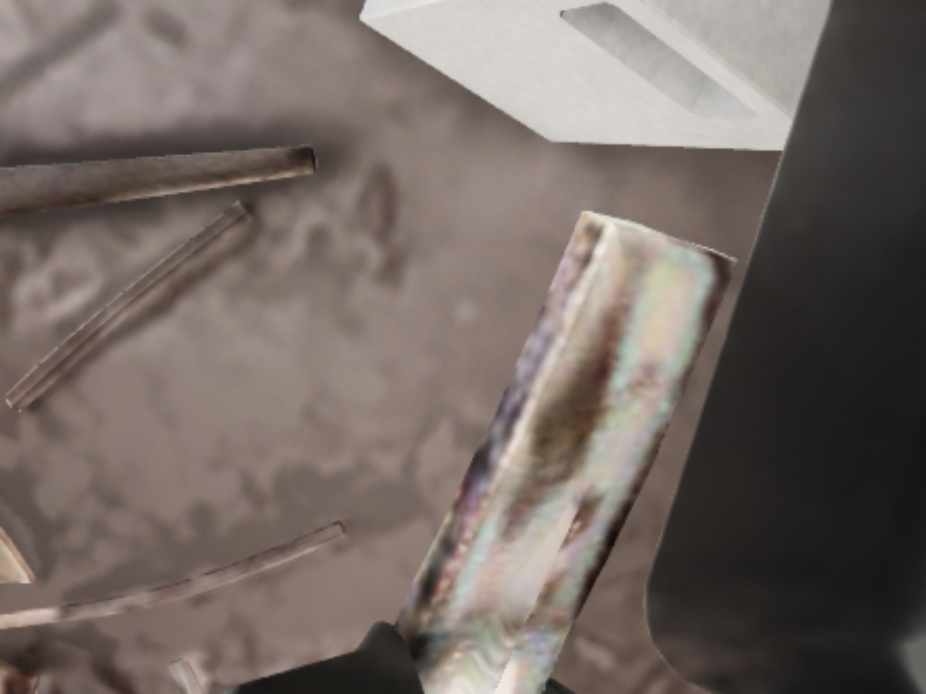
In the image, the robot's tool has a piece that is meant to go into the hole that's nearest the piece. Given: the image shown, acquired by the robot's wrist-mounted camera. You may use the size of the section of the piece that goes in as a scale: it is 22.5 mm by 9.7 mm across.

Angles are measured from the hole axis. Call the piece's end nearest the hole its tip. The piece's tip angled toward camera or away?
toward
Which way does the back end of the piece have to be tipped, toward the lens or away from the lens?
Toward the lens
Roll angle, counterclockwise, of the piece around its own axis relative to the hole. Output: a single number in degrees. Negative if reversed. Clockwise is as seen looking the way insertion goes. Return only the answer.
-1
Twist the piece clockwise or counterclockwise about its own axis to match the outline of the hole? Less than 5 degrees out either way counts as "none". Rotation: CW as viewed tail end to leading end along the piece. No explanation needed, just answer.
none
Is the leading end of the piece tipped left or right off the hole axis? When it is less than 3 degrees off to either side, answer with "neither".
neither
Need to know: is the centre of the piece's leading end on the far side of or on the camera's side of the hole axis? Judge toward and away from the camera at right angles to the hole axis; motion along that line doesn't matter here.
far side
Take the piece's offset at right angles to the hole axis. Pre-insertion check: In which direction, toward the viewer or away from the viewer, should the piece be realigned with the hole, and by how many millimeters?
Toward the viewer, 1.8 mm
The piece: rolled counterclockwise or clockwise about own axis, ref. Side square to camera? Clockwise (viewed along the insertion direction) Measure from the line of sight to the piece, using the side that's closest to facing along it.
clockwise
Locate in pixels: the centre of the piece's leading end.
(666, 229)
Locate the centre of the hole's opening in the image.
(659, 66)
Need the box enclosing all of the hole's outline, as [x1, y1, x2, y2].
[551, 0, 765, 119]
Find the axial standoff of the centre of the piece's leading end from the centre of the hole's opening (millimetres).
17.8
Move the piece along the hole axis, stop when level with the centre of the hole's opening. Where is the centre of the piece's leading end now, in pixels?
(725, 102)
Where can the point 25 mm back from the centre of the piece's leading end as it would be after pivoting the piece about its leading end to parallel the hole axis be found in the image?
(586, 402)
